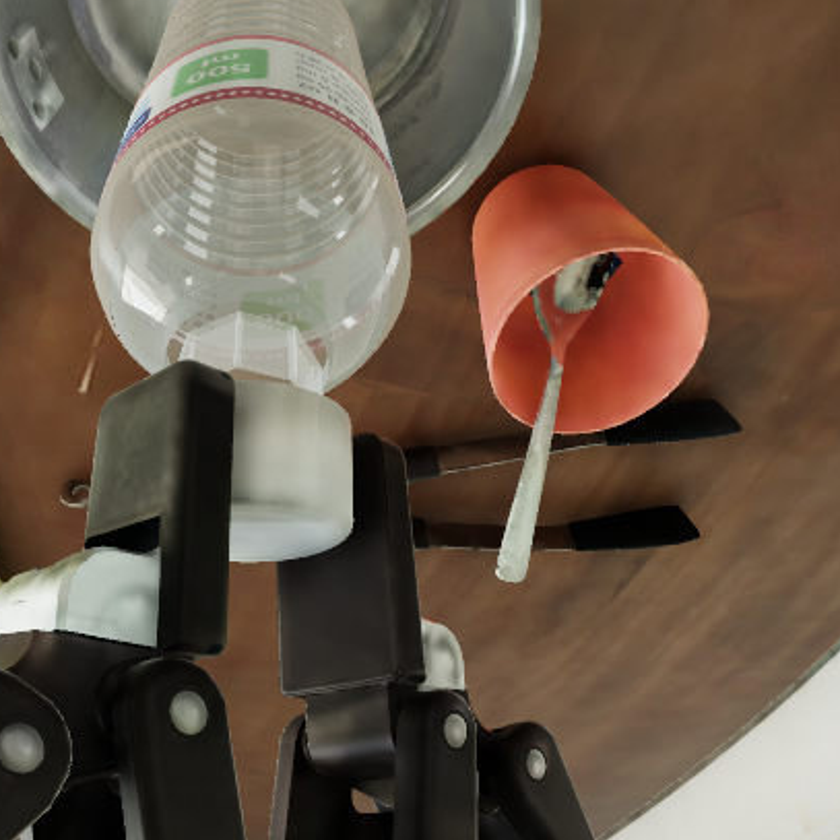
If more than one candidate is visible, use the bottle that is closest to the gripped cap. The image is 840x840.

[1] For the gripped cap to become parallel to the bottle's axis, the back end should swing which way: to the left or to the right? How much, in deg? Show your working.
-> Leading end at (245, 425)
10 mm back along its center line: (244, 490)
If it were straight, that would be at (243, 474)
The difference has a component of 1.0 px to the right
At about 7.41 px/mm, that's 1.0 / 7.41 = 0.1 mm
Its back end leans asin(0.1 / 10) = 1° that way, so its leading end points to the left
Answer: 1 degree left
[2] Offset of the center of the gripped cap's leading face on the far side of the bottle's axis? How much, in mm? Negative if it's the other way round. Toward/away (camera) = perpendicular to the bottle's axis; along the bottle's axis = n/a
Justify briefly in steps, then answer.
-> Leading end at (245, 425), bottle at (244, 421)
Gap along the axis ≈ 9.3 mm
Pushed straight on, it lands at (246, 384)
Its miss has a component of 36.6 px nearer to the camera
Scale that way ≈ 4.85 px/mm
Offset = 36.6 / 4.85 = 7.5 mm
Answer: -7.5
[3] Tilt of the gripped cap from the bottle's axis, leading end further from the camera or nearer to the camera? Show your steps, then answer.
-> If it were straight, the gripped cap would be seen about 42° from end-on
It's seen about 66° from end-on
Its back end leans 66 - 42 = 24° further from the camera, so its leading end points nearer to the camera
Answer: Nearer
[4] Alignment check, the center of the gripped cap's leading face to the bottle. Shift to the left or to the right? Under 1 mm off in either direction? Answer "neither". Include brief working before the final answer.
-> Leading end at (245, 425), bottle at (244, 421)
Gap along the axis ≈ 9.3 mm
Pushed straight on, it lands at (246, 384)
Its miss has a component of 1.0 px to the right
Scale that way ≈ 6.54 px/mm
Offset = 1.0 / 6.54 = 0.2 mm
Answer: neither
